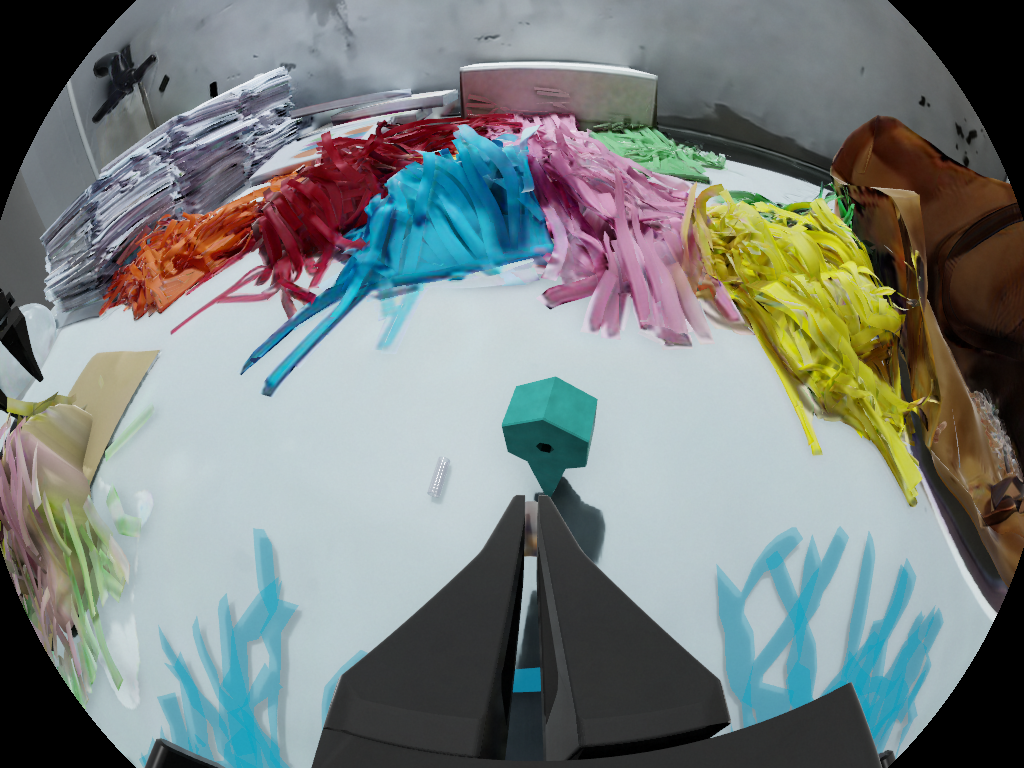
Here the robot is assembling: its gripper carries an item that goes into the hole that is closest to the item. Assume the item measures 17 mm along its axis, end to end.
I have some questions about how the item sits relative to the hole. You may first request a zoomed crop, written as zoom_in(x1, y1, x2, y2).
zoom_in(430, 400, 620, 590)
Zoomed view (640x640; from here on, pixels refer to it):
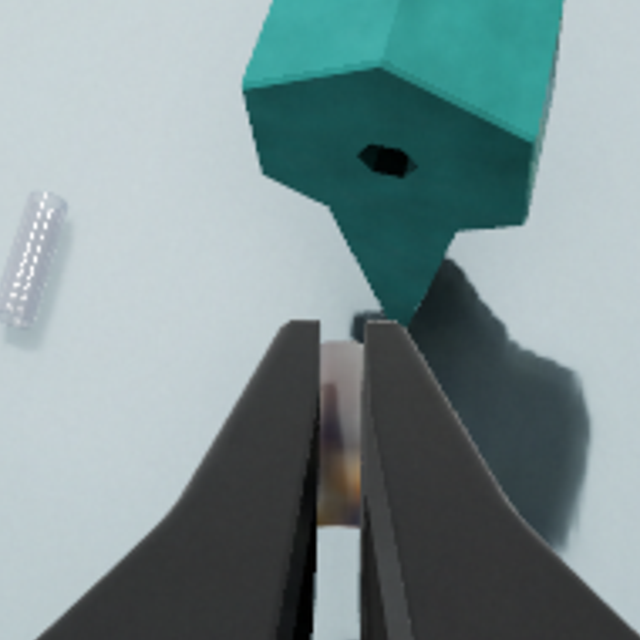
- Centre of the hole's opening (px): (387, 161)
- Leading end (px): (342, 346)
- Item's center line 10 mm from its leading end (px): (339, 453)
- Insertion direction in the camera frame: [0.29, -0.74, 0.60]
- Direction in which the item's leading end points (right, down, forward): [0.04, -0.87, 0.50]
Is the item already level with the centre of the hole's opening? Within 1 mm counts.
No
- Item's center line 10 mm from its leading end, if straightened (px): (311, 445)
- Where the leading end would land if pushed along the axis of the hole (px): (386, 196)
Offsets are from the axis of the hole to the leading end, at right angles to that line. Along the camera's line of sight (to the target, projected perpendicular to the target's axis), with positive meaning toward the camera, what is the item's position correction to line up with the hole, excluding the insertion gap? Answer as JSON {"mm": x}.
{"mm": 7}
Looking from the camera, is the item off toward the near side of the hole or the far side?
Far side
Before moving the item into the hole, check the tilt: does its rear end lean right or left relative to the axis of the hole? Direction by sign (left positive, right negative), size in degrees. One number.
-15
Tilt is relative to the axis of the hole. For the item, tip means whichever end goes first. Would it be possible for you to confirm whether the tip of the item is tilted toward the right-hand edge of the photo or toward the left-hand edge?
It is tilted toward the left-hand edge.
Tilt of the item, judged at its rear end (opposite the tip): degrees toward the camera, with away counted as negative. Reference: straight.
-9°
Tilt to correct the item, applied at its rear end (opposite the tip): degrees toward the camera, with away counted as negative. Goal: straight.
9°
